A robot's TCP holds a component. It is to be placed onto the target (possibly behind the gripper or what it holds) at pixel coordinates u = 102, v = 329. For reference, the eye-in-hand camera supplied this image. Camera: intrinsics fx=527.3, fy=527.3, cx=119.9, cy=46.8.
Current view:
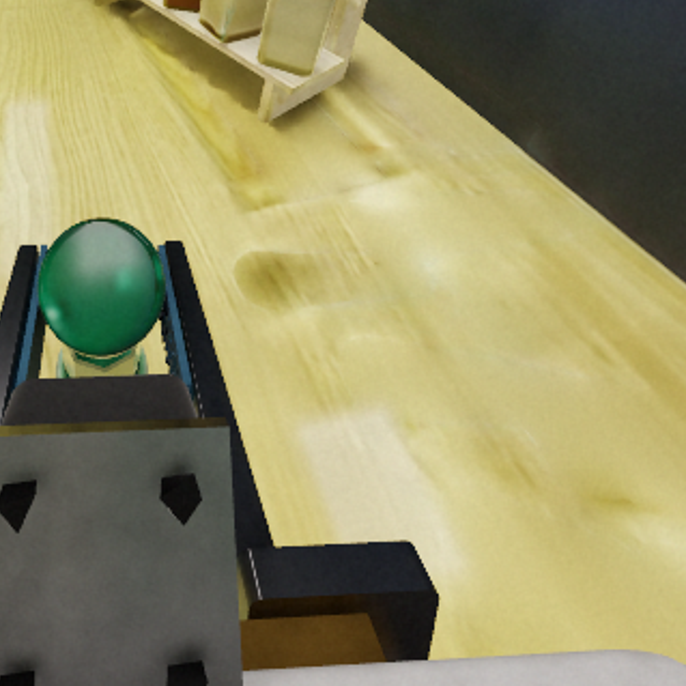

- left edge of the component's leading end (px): (45, 294)
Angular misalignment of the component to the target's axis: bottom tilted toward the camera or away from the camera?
away
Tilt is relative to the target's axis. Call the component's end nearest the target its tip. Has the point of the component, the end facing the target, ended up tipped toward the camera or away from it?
Away from it
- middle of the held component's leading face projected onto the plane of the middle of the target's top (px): (101, 353)
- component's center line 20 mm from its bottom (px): (101, 283)
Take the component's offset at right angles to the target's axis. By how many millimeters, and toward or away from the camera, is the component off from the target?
8.4 mm toward the camera.
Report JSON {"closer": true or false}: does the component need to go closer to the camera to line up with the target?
{"closer": false}
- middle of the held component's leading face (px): (101, 293)
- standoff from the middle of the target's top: 34.9 mm
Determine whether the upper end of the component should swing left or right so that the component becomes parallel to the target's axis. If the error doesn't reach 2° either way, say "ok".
ok
